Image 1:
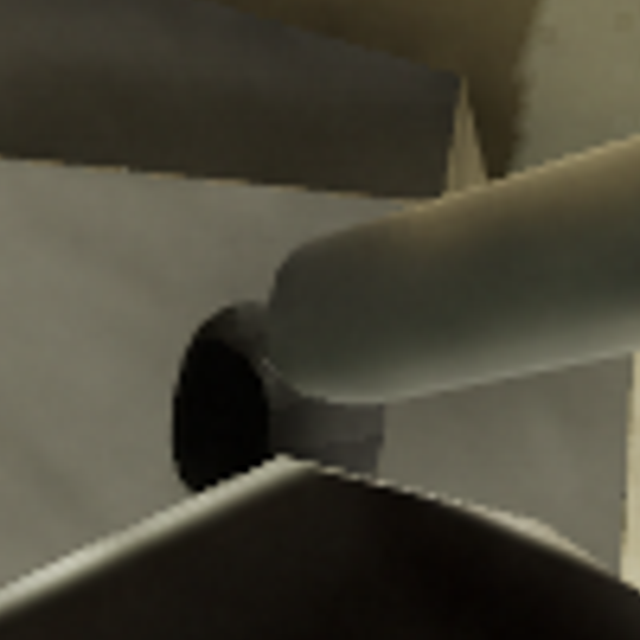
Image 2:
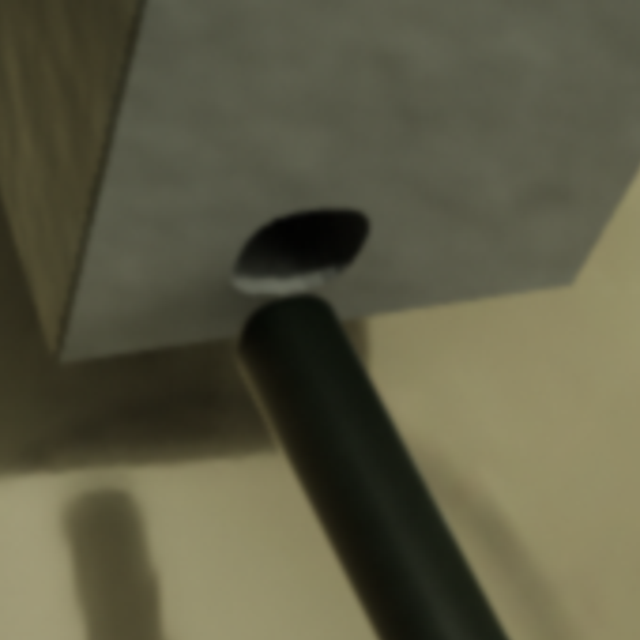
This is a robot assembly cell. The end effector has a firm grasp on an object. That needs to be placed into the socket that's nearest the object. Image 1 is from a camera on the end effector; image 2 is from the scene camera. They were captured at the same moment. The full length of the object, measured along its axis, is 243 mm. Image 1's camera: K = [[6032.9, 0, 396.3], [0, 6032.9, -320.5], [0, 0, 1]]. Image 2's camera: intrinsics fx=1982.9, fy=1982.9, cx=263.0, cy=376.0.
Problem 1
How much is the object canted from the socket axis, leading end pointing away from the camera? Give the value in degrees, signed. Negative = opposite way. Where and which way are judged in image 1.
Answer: 6

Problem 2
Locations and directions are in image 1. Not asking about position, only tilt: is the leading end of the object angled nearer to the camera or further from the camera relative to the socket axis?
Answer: Further

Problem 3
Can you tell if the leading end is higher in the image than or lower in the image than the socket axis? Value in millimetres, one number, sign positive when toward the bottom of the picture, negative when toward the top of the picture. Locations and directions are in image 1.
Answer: -3.7

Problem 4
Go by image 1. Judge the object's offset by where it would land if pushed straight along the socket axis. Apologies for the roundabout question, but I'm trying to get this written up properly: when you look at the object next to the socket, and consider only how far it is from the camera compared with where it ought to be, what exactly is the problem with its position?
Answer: It's too far from the camera

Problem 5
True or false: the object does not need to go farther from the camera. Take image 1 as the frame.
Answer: True

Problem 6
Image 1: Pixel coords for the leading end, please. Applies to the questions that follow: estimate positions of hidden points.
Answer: x=341, y=322

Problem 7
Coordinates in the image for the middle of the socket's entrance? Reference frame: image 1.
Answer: x=279, y=415

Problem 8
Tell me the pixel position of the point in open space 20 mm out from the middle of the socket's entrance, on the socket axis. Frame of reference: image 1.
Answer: x=420, y=390

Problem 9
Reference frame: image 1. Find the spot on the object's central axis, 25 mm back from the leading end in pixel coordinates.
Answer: x=470, y=288

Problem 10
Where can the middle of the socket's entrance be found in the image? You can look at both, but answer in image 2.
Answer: x=300, y=252

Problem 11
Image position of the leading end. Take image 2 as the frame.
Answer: x=276, y=317

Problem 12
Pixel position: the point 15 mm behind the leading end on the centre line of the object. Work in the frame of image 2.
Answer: x=360, y=480

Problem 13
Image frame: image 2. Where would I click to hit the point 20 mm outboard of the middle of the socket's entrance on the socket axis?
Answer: x=391, y=480

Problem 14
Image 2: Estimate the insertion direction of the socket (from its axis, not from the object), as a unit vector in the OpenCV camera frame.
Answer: [-0.31, -0.83, 0.47]

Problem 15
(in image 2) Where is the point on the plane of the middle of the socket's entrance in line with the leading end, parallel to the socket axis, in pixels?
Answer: x=265, y=289

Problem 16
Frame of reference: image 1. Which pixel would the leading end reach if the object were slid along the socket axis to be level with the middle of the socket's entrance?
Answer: x=323, y=326

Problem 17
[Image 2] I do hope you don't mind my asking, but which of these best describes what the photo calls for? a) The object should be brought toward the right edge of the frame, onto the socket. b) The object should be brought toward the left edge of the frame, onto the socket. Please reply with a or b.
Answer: a

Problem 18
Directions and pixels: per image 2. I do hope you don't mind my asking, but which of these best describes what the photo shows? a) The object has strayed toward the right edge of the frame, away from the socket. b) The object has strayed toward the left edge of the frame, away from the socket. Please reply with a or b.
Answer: b

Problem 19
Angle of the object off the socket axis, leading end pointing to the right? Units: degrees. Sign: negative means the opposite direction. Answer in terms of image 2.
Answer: -6

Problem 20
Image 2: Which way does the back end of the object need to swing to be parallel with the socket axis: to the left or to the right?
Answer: Left
